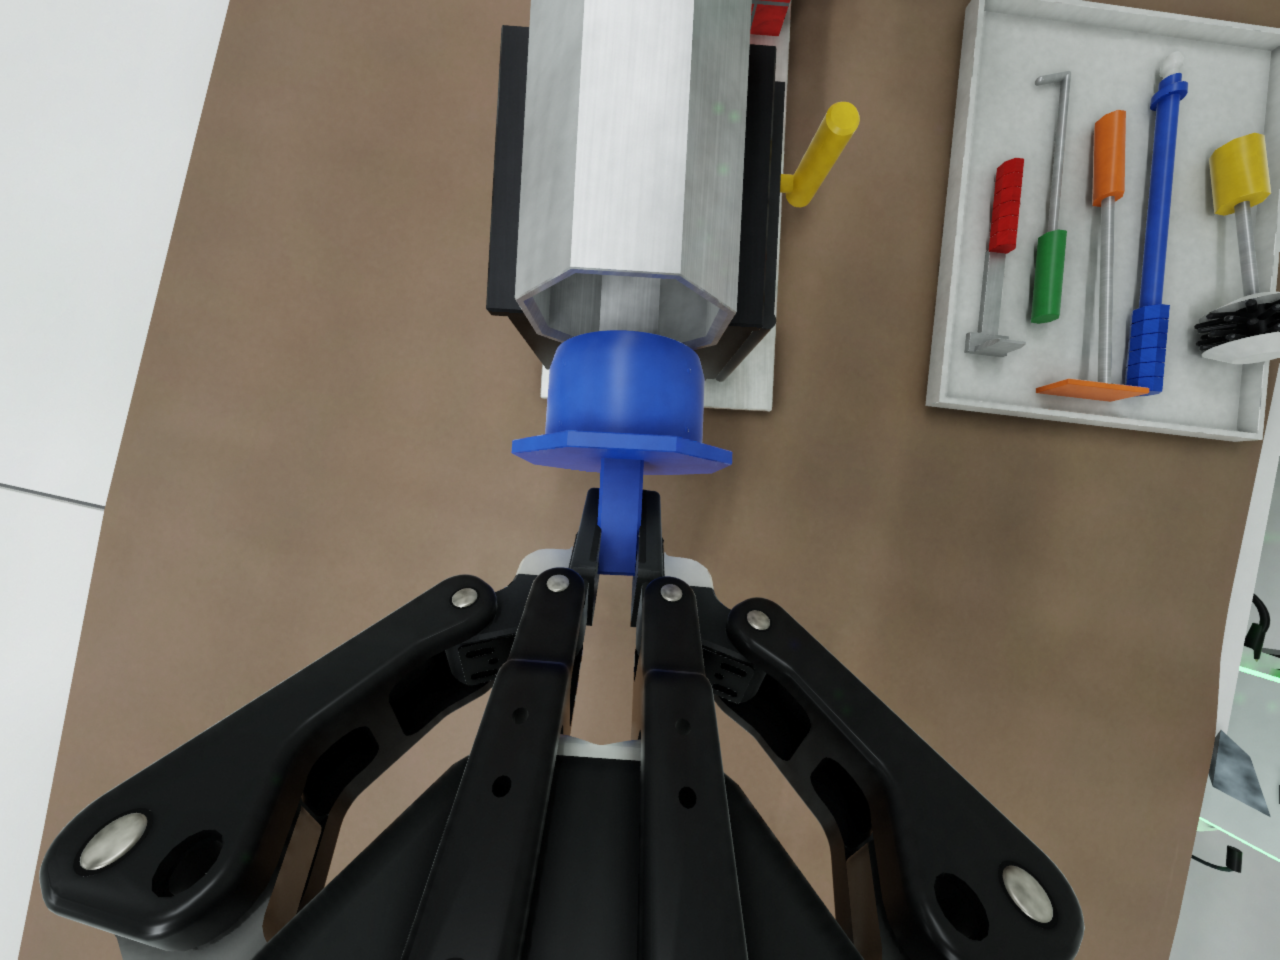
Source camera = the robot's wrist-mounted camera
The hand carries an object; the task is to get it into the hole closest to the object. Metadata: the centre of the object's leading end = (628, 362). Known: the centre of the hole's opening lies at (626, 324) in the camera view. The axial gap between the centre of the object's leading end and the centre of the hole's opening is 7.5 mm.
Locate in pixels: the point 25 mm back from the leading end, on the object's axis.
(624, 439)

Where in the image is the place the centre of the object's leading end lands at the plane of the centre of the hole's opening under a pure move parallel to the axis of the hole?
(629, 338)

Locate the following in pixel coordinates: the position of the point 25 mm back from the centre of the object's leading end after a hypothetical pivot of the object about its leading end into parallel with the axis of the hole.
(624, 440)

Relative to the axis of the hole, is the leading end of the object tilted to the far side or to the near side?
far side

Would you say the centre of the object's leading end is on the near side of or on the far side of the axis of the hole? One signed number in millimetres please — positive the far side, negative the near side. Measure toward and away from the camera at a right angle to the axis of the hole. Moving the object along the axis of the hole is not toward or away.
+11.2

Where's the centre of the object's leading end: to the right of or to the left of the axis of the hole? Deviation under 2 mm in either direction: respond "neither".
neither

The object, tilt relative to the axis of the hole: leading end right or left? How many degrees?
0°
